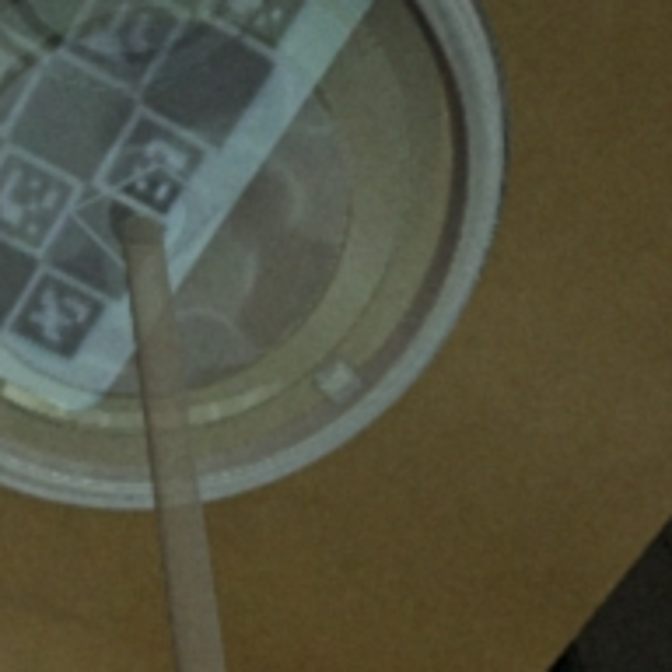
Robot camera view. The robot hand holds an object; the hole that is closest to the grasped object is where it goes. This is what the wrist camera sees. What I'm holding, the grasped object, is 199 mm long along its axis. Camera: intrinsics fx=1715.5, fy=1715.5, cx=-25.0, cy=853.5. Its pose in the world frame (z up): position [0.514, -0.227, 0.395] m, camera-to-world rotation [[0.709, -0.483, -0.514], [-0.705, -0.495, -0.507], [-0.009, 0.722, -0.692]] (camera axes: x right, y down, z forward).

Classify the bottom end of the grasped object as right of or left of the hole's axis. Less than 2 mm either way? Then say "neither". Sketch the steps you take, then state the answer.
Leading end at (141, 230), hole at (140, 227)
Gap along the axis ≈ 1.3 mm
Pushed straight in, it lands at (140, 226)
Its miss has a component of 0.7 px right
Scale that way ≈ 7.05 px/mm
Offset = 0.7 / 7.05 = 0.1 mm
So: neither
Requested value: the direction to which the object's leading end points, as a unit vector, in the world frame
[0.12, 0.19, -0.98]
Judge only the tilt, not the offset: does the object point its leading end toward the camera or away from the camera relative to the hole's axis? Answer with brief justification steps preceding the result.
Leading end at (141, 230)
50 mm back along its center line: (176, 490)
If it were straight, that would be at (164, 421)
The difference has a component of 74.9 px away from the camera
At about 6.8 px/mm, that's 74.9 / 6.8 = 11.0 mm
Its tail end leans asin(11.0 / 50) = 13° that way, so its leading end points toward the camera
So: toward
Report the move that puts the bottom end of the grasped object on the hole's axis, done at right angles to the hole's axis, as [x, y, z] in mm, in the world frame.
[-0.2, -0.1, 0.0]
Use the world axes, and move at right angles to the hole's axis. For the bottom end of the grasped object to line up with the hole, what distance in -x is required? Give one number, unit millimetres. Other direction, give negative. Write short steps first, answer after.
Move right ≈ -0.1 mm, along [0.83, -0.56, 0.00]
Move away from the camera ≈ 0.2 mm, along [-0.56, -0.83, 0.00]
x: -0.1 × 0.83 + 0.2 × -0.56 = -0.2 mm
So: 0.2
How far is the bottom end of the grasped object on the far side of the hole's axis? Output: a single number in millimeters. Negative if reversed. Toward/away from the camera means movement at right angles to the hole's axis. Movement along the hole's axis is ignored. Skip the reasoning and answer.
-0.2
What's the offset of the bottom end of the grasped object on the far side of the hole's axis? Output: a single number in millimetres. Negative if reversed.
-0.2
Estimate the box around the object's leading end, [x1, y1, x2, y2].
[120, 212, 162, 247]
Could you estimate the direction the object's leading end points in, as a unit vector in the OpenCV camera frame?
[-0.04, -0.85, 0.52]
